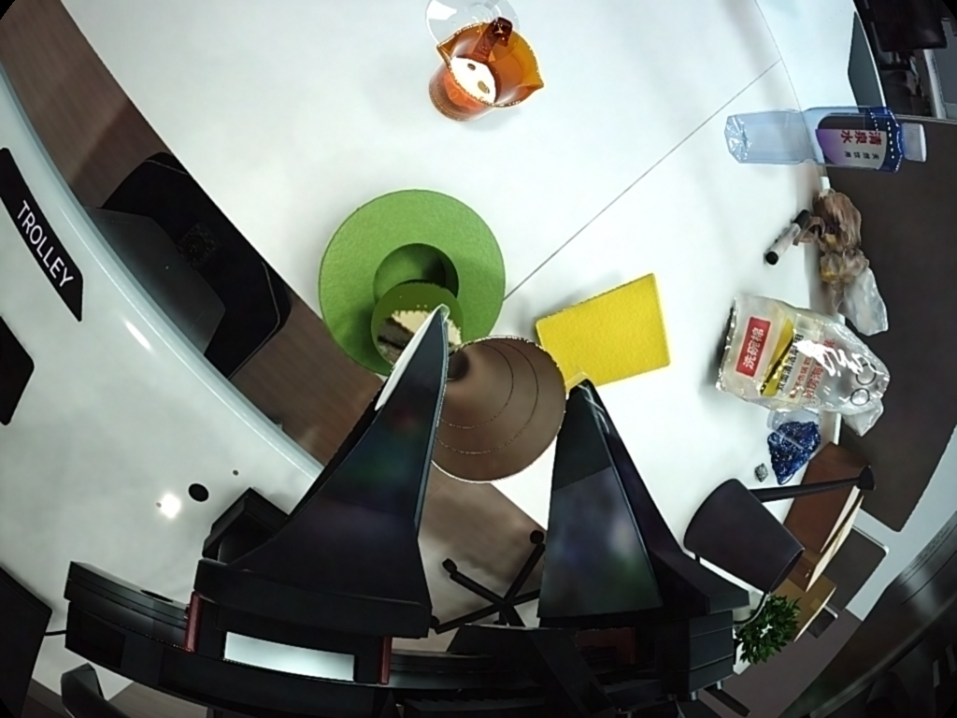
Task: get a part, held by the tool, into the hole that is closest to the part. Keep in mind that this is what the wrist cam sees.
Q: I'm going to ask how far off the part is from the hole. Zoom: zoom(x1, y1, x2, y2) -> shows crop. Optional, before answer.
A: zoom(210, 160, 580, 530)
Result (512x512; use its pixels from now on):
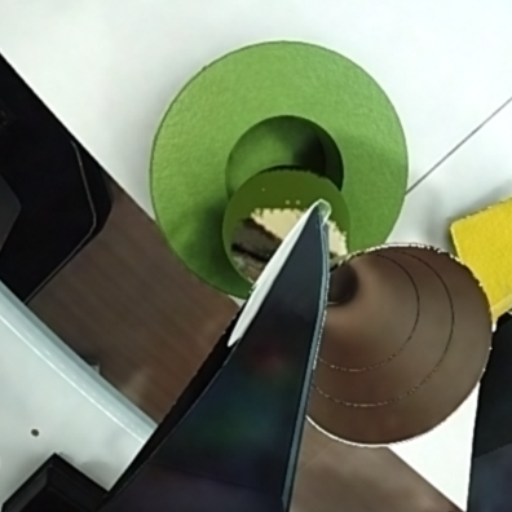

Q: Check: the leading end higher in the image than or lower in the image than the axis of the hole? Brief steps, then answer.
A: Leading end at (287, 229), hole at (285, 176)
Gap along the axis ≈ 25.2 mm
Pushed straight in, it lands at (274, 216)
Its miss has a component of 39.1 px down in the image
Scale that way ≈ 2.22 px/mm
Offset = 39.1 / 2.22 = 17.6 mm
So: Lower

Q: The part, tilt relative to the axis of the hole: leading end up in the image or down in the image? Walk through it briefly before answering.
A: Leading end at (287, 229)
50 mm back along its center line: (313, 260)
If it were straight, that would be at (323, 266)
The difference has a component of 7.7 px up in the image
At about 2.99 px/mm, that's 7.7 / 2.99 = 2.6 mm
Its rear end leans asin(2.6 / 50) = 3° that way, so its leading end points down in the image
So: Down

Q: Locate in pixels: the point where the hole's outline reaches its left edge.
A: (224, 181)

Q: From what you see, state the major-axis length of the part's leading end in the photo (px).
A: 130

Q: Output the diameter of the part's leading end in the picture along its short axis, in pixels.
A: 124

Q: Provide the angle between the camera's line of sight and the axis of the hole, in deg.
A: 15

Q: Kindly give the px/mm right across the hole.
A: 2.2

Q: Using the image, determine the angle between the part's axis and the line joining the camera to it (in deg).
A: 15

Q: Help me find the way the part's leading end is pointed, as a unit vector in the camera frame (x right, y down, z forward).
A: [-0.31, -0.27, 0.91]
